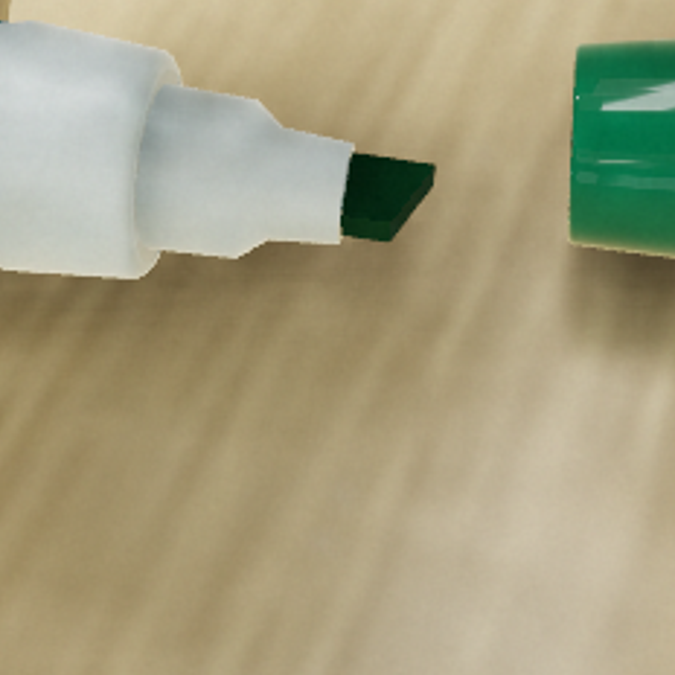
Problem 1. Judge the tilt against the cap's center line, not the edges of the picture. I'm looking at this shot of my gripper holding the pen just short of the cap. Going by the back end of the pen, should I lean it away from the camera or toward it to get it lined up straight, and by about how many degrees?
Away from the camera, 5°

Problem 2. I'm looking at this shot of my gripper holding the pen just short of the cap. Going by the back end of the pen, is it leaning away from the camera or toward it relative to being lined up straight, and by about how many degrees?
Toward the camera, 5°

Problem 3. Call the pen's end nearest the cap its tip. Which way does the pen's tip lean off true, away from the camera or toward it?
Away

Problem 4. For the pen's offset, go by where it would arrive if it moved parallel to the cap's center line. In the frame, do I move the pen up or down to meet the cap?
up

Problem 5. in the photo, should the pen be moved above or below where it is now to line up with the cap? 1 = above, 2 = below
1

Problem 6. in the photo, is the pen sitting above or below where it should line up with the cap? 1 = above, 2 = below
2

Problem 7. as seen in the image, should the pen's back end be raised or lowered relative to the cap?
it should be lowered.
